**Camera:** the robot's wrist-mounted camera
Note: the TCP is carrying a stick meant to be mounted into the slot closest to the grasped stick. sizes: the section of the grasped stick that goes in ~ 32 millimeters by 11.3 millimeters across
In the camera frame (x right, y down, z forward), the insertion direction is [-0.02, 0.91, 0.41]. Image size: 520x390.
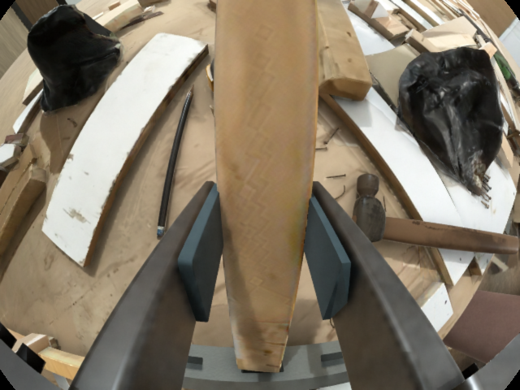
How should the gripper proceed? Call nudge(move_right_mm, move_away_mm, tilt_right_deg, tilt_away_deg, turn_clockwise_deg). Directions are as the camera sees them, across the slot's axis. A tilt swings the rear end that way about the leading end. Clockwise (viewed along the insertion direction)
nudge(2.6, -0.2, 0, -1, -8)
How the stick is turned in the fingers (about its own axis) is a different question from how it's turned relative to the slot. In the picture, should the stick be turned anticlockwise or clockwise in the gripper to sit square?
anticlockwise
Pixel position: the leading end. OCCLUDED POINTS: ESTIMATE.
(259, 365)
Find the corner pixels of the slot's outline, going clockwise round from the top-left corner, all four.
(241, 359), (282, 358), (283, 371), (241, 373)
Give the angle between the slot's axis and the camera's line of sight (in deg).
20°
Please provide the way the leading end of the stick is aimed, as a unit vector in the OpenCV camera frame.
[-0.01, 0.92, 0.40]
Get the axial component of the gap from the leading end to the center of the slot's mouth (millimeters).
1.4 mm
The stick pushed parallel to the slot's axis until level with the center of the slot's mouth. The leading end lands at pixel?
(259, 365)
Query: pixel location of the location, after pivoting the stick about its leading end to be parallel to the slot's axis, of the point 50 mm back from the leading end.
(260, 338)
